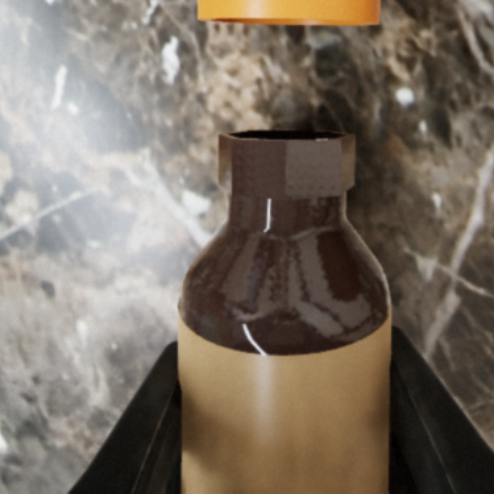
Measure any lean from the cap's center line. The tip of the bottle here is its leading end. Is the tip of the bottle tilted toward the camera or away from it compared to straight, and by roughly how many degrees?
Away from the camera, 8°
